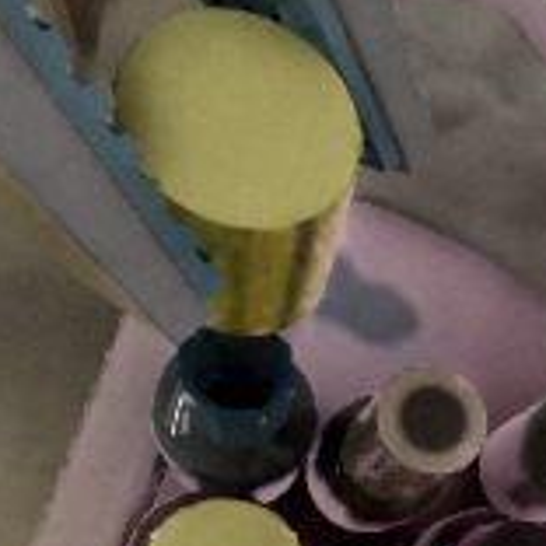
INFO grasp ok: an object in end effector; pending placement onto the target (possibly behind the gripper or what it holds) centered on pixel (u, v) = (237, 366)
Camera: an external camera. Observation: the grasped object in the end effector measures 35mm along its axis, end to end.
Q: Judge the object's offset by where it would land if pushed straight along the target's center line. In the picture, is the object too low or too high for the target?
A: It's too high in the picture.
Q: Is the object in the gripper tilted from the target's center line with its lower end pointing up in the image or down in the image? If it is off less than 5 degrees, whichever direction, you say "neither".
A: neither
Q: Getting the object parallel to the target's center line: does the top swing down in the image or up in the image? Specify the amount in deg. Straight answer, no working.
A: Down, 1.0 degrees
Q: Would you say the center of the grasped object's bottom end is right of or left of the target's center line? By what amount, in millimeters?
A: Right, 0.2 mm
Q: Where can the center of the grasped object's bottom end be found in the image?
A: (240, 253)
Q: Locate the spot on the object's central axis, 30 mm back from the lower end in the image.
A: (243, 143)
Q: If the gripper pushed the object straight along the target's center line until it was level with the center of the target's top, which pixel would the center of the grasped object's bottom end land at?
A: (240, 303)
